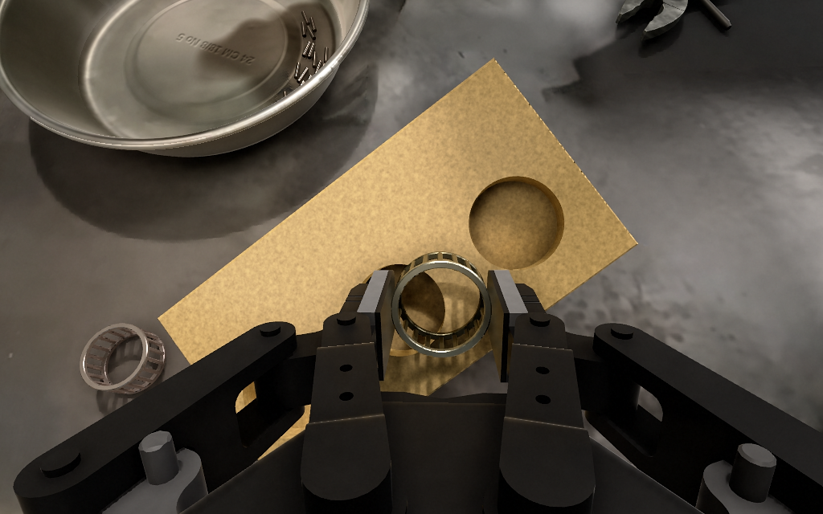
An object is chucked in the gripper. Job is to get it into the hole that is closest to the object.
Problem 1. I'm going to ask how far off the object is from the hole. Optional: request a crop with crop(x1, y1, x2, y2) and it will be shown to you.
crop(340, 160, 620, 440)
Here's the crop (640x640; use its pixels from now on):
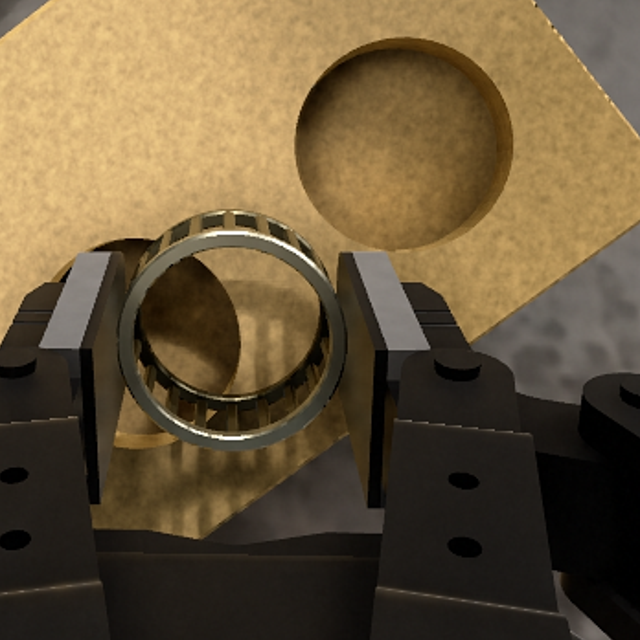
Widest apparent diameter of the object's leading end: 207 px
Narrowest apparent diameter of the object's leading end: 197 px
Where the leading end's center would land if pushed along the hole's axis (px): (230, 308)
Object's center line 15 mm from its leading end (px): (230, 338)
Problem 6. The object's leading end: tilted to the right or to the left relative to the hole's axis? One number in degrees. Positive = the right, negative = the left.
-1
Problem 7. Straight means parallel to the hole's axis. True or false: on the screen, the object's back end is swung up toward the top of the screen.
False
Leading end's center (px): (230, 310)
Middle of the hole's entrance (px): (134, 343)
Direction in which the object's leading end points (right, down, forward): [0.06, -0.19, 0.98]
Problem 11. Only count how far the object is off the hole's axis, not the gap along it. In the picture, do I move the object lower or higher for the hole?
Move it lower in the picture.
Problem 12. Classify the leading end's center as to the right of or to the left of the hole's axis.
Right
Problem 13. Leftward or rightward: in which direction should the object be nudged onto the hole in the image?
Leftward
